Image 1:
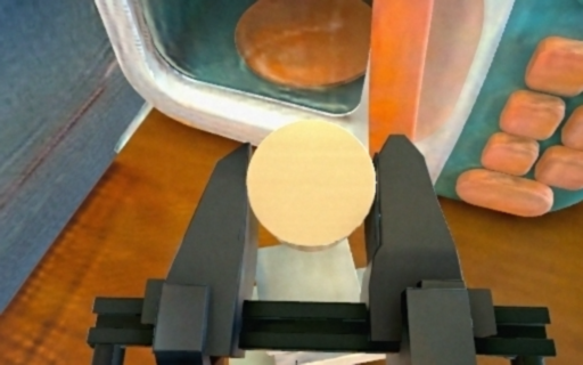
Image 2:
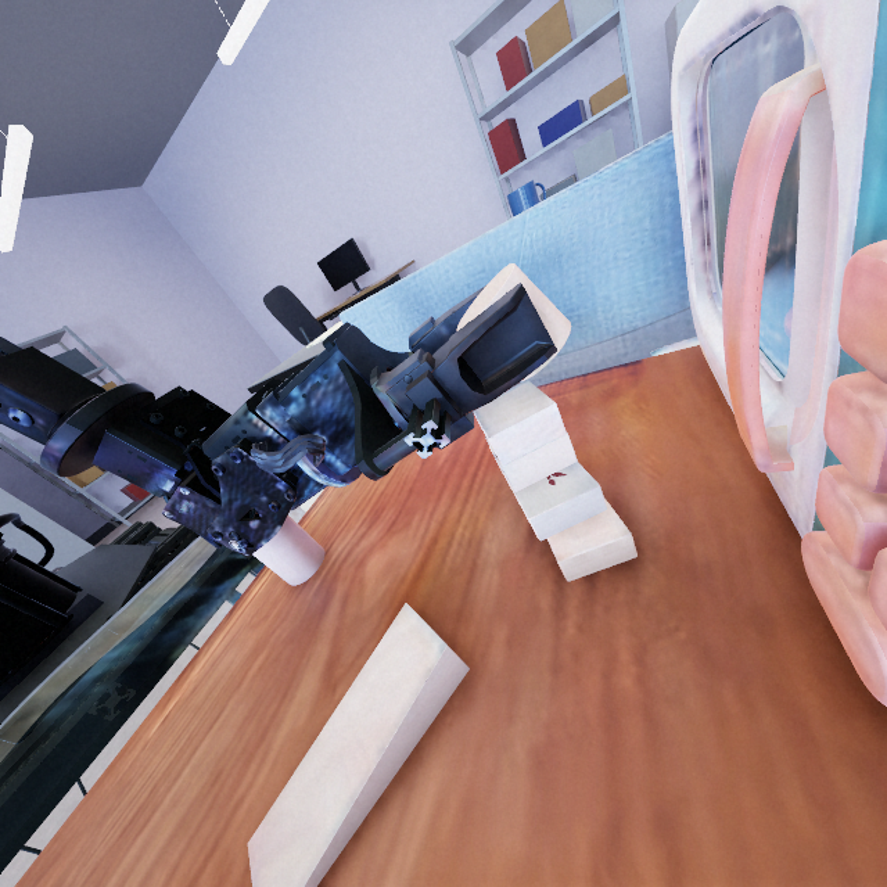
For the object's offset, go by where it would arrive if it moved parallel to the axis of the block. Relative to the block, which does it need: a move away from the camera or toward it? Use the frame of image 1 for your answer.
toward
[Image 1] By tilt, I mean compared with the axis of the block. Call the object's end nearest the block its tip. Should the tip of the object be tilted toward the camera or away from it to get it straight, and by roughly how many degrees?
Toward the camera, 23.2°
